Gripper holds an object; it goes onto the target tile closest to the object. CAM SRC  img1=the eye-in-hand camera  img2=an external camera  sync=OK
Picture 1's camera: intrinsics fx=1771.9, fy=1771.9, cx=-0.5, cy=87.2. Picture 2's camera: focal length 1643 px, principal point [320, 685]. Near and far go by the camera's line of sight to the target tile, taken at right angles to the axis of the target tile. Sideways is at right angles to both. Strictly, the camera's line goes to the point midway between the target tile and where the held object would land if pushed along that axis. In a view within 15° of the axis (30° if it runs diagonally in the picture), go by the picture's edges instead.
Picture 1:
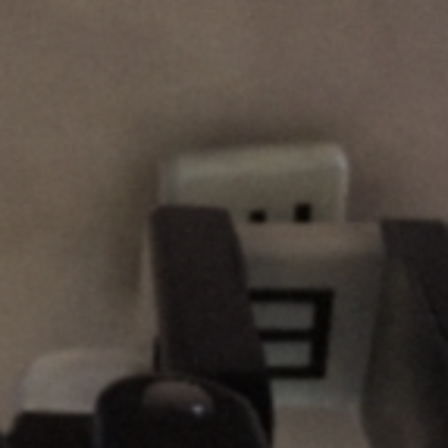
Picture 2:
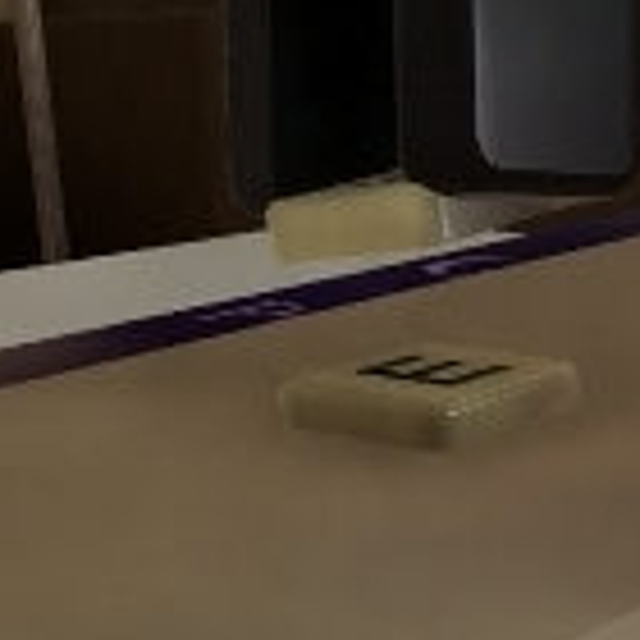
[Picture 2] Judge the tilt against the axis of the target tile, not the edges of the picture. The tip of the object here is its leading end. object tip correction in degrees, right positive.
-8
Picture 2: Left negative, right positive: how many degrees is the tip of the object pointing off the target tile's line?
8°
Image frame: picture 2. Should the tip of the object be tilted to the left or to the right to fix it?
The tip should be tilted to the left.
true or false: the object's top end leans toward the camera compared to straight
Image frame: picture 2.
false
